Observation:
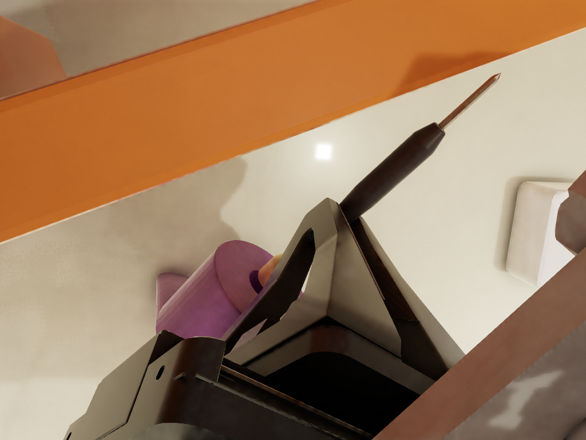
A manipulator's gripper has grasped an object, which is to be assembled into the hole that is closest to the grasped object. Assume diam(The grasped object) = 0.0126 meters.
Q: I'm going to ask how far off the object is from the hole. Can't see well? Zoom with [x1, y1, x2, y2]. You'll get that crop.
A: [230, 260, 330, 360]
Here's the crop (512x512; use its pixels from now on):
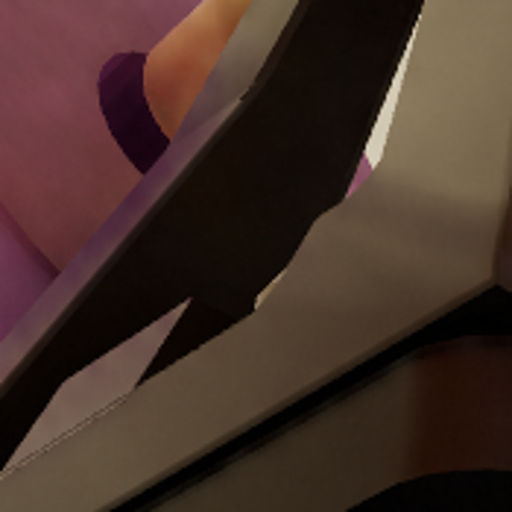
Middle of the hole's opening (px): (177, 132)
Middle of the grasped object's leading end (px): (197, 115)
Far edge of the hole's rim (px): (214, 97)
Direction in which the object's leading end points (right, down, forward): [-0.63, 0.61, 0.49]
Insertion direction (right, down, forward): [-0.65, 0.65, 0.39]

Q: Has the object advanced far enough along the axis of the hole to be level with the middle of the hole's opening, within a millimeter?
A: Yes
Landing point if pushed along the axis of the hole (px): (193, 119)

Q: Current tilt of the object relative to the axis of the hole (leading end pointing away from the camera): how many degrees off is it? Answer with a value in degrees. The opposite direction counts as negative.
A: +6

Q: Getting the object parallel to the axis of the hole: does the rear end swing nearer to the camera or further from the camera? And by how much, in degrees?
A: 6 degrees further

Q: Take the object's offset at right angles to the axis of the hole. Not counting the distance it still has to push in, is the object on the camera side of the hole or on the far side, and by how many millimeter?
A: On the far side, 3 mm.
